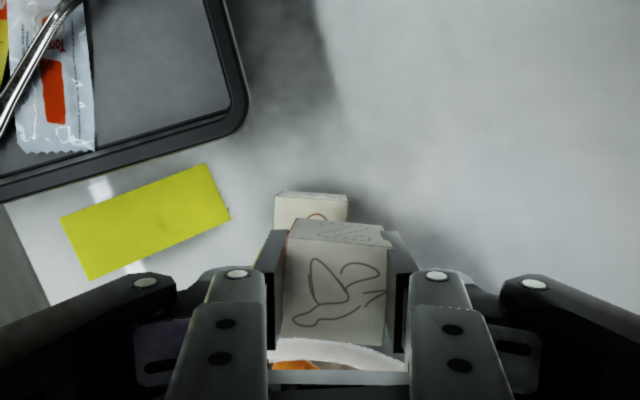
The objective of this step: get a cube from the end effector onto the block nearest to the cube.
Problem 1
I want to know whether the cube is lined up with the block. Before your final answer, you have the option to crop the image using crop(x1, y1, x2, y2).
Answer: crop(220, 140, 430, 350)
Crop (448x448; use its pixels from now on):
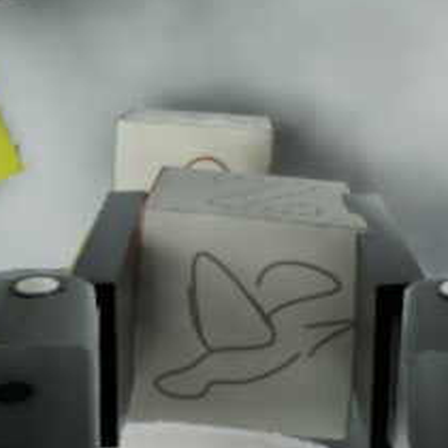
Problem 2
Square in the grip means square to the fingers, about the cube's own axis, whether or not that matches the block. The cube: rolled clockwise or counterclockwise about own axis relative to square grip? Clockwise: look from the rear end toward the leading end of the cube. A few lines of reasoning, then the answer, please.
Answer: Across its leading end, its midline runs from (155, 252) to (339, 270)
Square in the fingers, that would run from (155, 259) to (340, 262)
So it's rolled about 5° clockwise
Final answer: clockwise
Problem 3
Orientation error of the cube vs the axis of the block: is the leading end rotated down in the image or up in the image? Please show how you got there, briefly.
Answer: Leading end at (247, 261)
20 mm back along its center line: (246, 301)
If it were straight, that would be at (247, 295)
The difference has a component of 6.6 px down in the image
At about 6.84 px/mm, that's 6.6 / 6.84 = 1.0 mm
Its rear end leans asin(1.0 / 20) = 3° that way, so its leading end points up in the image
Final answer: up
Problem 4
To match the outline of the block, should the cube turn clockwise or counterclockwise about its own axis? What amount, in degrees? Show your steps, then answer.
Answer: Across its leading end, its midline runs from (155, 252) to (339, 270)
Matched to the block, that would run from (155, 254) to (340, 268)
So it's rolled about 1° clockwise
Final answer: counterclockwise, 1 degree
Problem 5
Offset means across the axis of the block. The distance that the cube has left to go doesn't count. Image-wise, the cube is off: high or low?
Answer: Low
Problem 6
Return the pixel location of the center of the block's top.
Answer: (190, 201)
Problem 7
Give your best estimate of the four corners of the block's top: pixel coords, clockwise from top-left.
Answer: (114, 118), (276, 129), (265, 284), (105, 272)
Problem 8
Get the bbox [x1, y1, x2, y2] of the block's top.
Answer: [105, 118, 276, 284]
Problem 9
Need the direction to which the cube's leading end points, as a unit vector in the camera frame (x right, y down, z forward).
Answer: [0.04, -0.14, 0.99]
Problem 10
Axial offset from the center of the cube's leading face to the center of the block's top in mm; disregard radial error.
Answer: Hard to tell from nearly end-on: roughly 16 to 34 mm. A side view would settle it.
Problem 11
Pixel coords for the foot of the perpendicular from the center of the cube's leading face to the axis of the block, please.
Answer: (181, 226)
